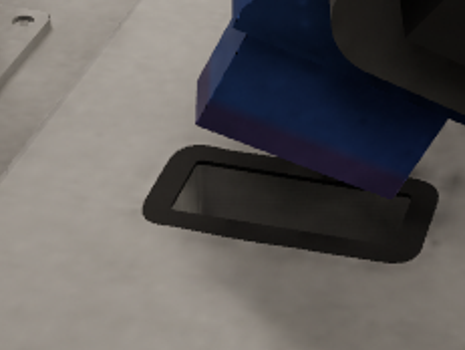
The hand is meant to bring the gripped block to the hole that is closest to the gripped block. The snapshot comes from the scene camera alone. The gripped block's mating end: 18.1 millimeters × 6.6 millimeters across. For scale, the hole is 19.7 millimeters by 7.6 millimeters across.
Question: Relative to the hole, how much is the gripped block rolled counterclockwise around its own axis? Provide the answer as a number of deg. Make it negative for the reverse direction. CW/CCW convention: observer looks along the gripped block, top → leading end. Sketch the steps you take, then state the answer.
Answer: Across its leading end, its midline runs from (194, 103) to (388, 178)
Matched to the hole, that would run from (200, 86) to (386, 196)
So it's rolled about 18° counterclockwise
Final answer: 18
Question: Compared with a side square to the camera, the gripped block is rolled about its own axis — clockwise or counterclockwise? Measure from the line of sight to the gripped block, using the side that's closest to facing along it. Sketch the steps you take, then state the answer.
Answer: Across its leading end, its midline runs from (194, 103) to (388, 178)
Square to the camera, that would run from (201, 85) to (386, 197)
So it's rolled about 20° counterclockwise
Final answer: counterclockwise
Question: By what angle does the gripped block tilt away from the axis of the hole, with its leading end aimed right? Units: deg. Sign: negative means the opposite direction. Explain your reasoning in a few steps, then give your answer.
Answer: Leading end at (295, 142)
10 mm back along its center line: (351, 51)
If it were straight, that would be at (294, 40)
The difference has a component of 57.5 px right
At about 12.57 px/mm, that's 57.5 / 12.57 = 4.6 mm
Its top leans asin(4.6 / 10) = 27° that way, so its leading end points left
Final answer: -27
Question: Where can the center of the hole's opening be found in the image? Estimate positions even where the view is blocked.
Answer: (293, 201)
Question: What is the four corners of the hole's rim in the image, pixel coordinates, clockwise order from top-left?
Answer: (196, 158), (413, 193), (394, 246), (167, 209)
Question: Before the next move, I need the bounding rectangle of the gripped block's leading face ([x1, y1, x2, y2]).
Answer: [194, 81, 392, 201]
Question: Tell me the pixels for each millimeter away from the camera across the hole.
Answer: 7.1
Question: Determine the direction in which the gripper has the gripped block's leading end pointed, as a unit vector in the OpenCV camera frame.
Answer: [-0.54, 0.72, 0.44]
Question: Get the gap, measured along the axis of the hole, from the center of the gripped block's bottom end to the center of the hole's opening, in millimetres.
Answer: 6.1 mm
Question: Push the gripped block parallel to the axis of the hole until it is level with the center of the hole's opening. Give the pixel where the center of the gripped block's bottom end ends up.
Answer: (295, 199)
